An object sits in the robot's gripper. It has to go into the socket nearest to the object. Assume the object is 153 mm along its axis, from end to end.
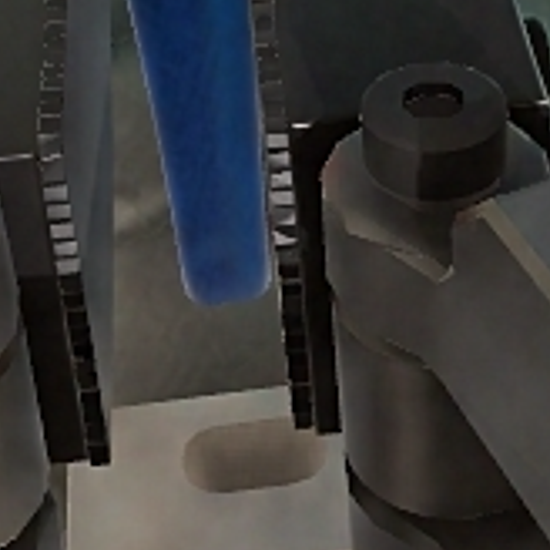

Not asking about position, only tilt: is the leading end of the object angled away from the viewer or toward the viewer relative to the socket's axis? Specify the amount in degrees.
Away, 27°
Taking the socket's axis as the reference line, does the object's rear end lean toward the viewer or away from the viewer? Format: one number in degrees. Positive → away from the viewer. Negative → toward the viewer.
-27
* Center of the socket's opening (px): (254, 454)
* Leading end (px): (228, 286)
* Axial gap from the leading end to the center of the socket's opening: 21.0 mm
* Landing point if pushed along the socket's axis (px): (252, 458)
